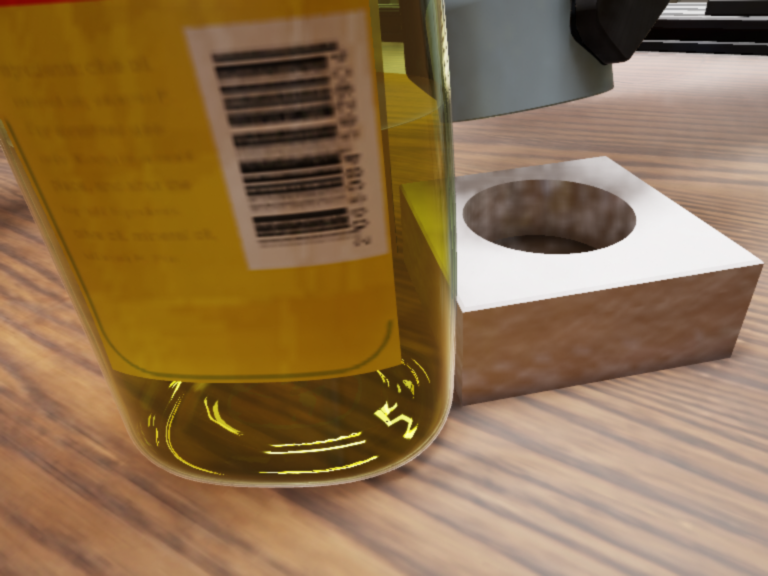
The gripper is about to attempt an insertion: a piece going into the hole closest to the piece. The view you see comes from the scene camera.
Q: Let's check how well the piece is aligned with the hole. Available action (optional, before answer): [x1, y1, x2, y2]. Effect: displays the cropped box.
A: [350, 0, 720, 370]
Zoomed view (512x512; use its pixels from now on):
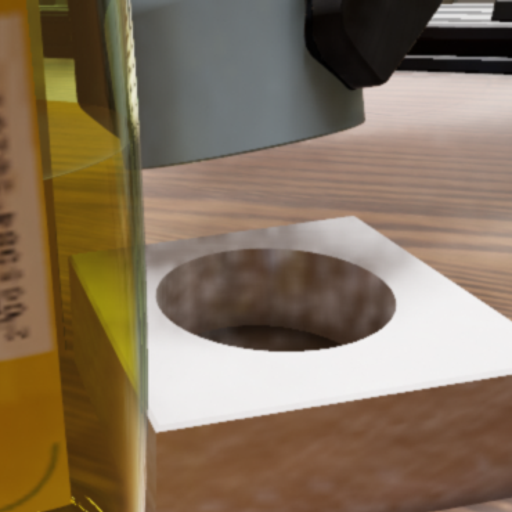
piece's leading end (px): (239, 145)
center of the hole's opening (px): (271, 293)
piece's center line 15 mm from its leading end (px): (227, 35)
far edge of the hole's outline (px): (273, 248)
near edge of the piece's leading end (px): (229, 156)
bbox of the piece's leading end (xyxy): [124, 121, 365, 170]
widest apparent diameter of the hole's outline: 241 px
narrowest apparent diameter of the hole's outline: 102 px
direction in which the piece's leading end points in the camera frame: [0.20, 0.92, 0.32]
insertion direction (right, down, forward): [0.07, 0.83, 0.55]
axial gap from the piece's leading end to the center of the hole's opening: 23.6 mm
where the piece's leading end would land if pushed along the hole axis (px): (230, 292)
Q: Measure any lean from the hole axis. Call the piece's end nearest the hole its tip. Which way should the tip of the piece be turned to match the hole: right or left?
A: Left
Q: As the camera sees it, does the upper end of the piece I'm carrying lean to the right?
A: No
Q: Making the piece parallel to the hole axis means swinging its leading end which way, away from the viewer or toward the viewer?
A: away
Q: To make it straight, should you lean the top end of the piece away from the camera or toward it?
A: toward
